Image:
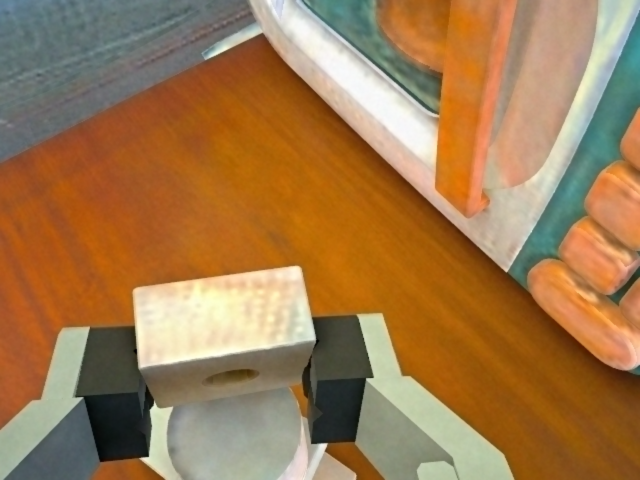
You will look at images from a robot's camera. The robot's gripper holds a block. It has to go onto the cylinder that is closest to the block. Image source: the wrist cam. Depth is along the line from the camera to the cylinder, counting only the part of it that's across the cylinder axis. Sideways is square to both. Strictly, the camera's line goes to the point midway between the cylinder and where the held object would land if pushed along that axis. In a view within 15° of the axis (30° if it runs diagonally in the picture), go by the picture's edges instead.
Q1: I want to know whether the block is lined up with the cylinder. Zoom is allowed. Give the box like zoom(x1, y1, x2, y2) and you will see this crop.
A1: zoom(50, 130, 400, 480)
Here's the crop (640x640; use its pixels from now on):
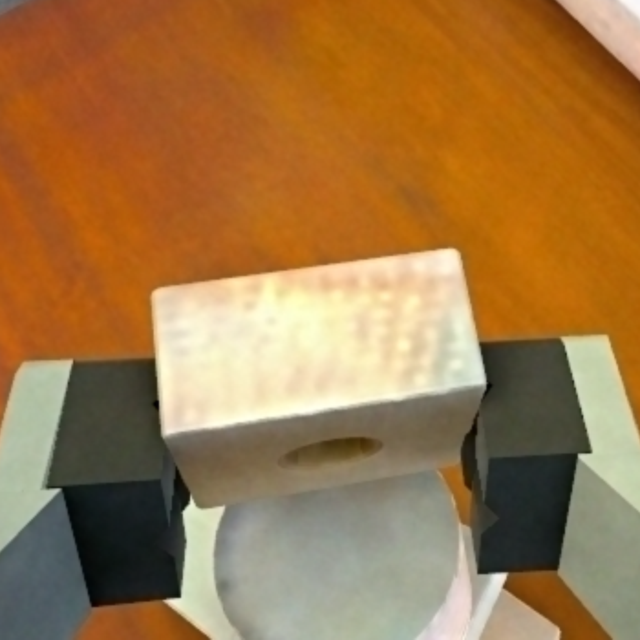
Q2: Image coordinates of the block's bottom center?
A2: (322, 426)
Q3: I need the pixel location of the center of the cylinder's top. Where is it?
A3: (337, 543)
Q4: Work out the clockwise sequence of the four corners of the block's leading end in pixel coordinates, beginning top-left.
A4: (185, 386), (437, 347), (460, 466), (196, 512)
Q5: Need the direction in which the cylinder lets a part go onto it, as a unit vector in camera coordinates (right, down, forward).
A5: [0.02, 0.52, 0.85]
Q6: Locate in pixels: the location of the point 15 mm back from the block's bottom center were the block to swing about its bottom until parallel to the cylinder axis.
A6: (300, 374)
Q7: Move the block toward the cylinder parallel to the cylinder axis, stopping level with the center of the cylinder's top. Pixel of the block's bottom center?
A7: (333, 451)
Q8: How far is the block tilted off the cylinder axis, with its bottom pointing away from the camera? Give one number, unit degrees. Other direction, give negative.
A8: 7
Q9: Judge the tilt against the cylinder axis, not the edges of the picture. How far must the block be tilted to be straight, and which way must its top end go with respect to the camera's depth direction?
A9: 7 degrees, top end away from the camera
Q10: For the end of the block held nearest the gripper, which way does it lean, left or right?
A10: right
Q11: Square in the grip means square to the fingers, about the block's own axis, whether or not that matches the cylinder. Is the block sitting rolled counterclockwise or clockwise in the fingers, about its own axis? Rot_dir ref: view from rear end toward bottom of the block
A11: Counterclockwise
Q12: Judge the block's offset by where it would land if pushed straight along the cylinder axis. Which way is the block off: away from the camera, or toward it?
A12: away
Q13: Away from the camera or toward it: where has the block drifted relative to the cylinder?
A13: Away from it
